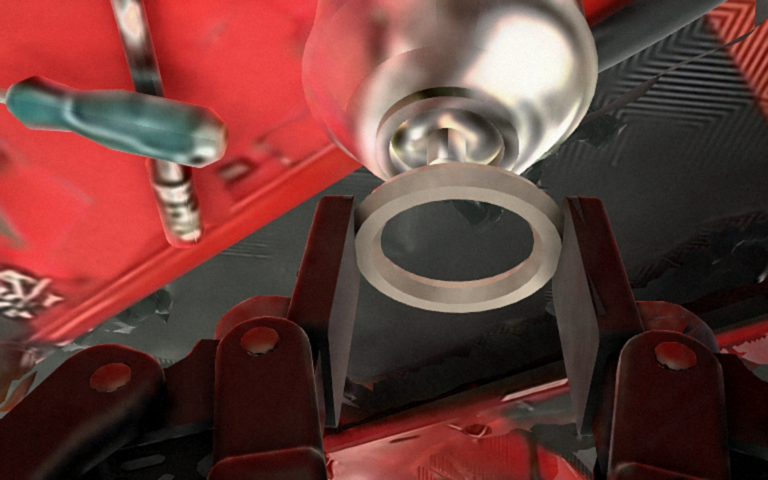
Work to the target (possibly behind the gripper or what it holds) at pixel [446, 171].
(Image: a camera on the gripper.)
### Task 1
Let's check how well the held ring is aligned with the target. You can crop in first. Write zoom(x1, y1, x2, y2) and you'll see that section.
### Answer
zoom(320, 70, 650, 400)
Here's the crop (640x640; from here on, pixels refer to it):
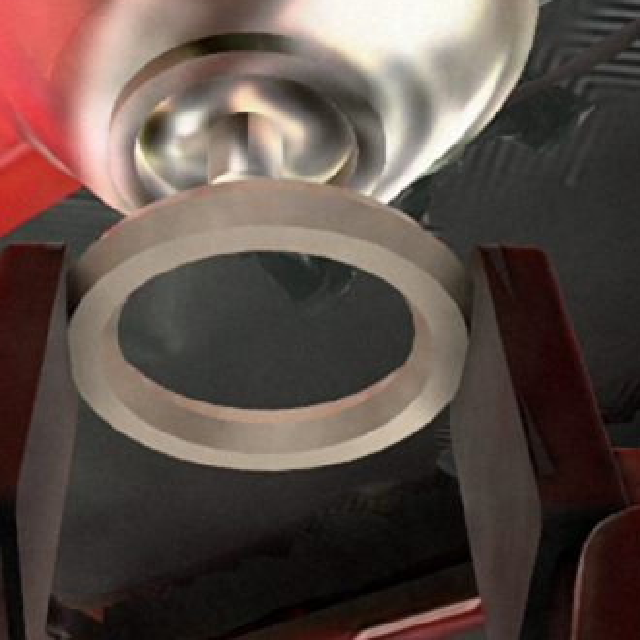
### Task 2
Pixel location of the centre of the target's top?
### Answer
[245, 196]
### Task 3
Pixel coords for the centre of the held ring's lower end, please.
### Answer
[264, 316]
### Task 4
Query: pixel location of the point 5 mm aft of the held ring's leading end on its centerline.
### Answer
[264, 357]
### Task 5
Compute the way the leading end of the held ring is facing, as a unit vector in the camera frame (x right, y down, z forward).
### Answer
[0.06, -0.78, 0.62]
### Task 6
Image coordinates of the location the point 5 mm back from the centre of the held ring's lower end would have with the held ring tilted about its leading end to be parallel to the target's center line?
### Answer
[264, 357]
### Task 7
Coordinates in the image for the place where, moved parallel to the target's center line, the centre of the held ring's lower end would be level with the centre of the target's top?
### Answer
[264, 193]
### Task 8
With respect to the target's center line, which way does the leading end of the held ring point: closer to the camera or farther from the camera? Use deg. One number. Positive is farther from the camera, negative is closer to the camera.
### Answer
1
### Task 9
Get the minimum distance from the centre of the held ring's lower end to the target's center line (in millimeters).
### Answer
2.1
